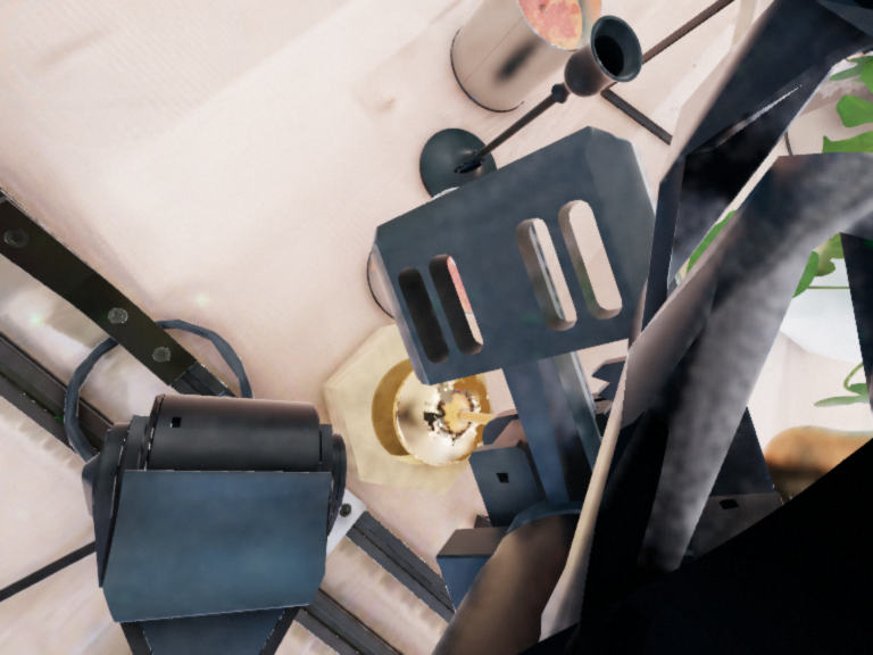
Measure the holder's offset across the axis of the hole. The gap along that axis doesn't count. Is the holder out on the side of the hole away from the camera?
Yes

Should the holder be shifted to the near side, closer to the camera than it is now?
Yes

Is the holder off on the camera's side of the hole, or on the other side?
the other side
